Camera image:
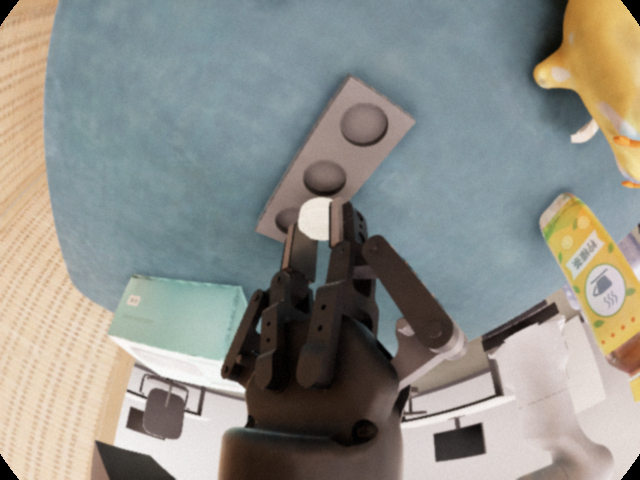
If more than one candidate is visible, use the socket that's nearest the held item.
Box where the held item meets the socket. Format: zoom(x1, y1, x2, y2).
zoom(270, 150, 380, 260)
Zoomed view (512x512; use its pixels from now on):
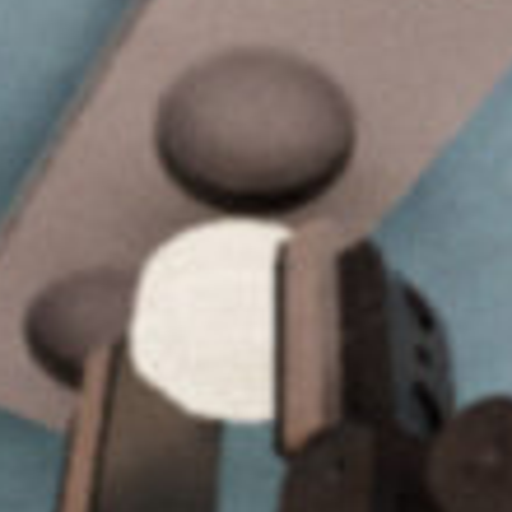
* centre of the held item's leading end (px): (242, 294)
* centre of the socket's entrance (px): (254, 135)
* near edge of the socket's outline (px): (256, 46)
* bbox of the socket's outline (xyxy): [153, 46, 355, 216]
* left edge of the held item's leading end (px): (139, 291)
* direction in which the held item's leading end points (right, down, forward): [0.03, -0.77, 0.64]
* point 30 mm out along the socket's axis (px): (251, 258)
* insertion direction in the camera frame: [0.03, -0.71, 0.70]
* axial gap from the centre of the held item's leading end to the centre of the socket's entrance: 21.8 mm
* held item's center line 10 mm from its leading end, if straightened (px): (240, 341)
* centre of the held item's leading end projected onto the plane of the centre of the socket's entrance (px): (244, 204)
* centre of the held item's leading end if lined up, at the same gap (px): (252, 221)

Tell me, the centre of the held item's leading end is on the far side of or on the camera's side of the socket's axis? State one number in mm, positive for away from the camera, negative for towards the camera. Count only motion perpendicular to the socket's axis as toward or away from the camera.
12.8

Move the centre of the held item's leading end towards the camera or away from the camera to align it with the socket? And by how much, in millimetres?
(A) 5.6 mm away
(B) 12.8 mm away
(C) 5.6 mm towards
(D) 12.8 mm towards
D
